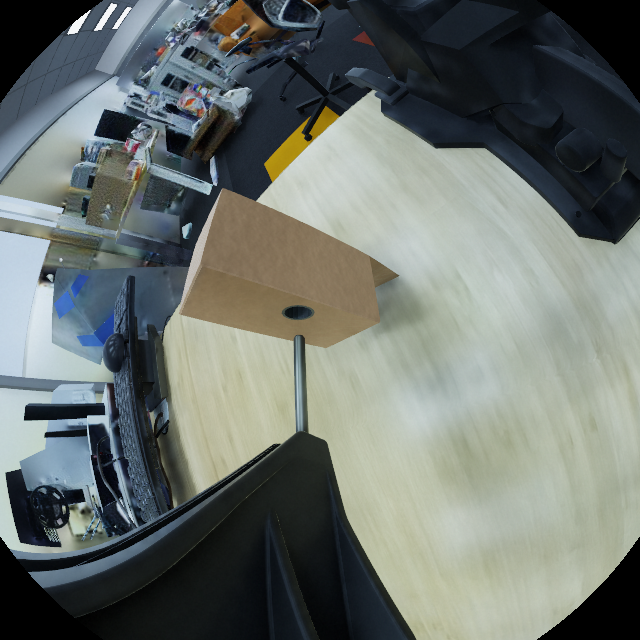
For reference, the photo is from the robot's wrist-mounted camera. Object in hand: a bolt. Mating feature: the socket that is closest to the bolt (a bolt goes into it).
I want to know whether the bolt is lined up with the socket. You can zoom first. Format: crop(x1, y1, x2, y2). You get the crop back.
crop(220, 280, 370, 430)
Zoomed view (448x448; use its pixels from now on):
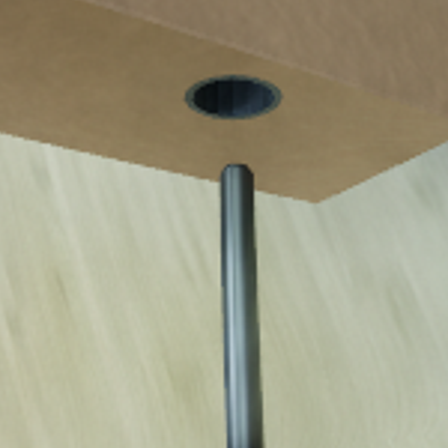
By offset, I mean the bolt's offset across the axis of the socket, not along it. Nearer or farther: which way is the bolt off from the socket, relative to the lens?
Farther
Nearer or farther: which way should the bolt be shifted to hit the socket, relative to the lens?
Nearer
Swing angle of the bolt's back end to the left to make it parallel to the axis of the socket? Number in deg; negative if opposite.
+1
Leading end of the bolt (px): [236, 168]
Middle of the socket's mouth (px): [233, 98]
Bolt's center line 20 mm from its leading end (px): [241, 327]
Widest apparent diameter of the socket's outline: 81 px
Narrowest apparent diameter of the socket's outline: 37 px
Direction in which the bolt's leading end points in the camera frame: [-0.05, -0.90, 0.44]
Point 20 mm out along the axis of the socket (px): [235, 254]
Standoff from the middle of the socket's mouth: 8.0 mm
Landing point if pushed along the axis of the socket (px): [235, 109]
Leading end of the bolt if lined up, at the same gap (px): [233, 158]
